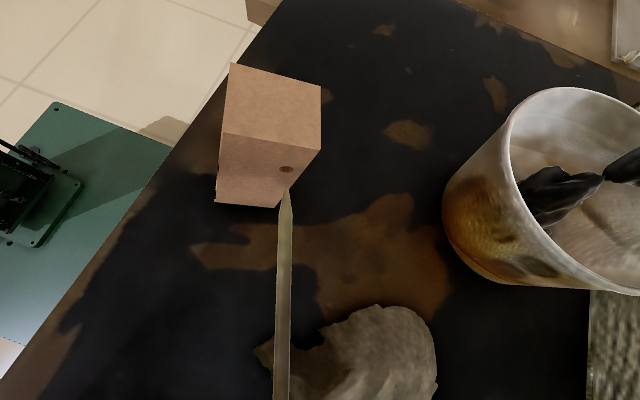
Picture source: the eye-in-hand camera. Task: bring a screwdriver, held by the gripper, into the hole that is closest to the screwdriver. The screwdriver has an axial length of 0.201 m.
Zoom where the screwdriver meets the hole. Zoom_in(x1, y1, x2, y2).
zoom_in(240, 140, 350, 250)
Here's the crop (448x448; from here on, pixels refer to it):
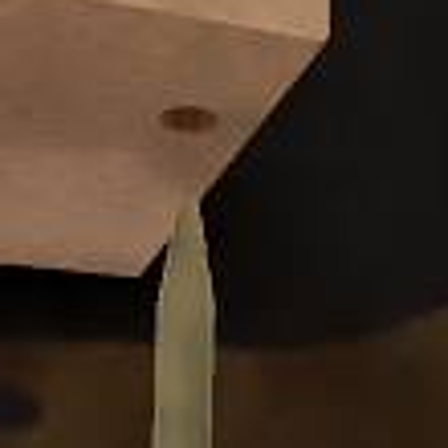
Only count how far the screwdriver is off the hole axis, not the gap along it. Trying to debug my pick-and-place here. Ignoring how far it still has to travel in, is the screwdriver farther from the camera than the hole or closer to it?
Closer
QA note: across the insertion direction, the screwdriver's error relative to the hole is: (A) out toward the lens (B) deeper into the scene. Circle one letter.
A
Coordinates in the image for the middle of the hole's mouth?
(189, 119)
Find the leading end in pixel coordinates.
(188, 198)
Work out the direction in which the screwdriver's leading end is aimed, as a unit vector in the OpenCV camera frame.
[-0.02, -0.96, 0.28]
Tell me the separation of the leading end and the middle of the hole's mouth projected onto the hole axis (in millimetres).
11.8 mm
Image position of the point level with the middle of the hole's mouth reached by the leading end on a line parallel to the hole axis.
(192, 103)
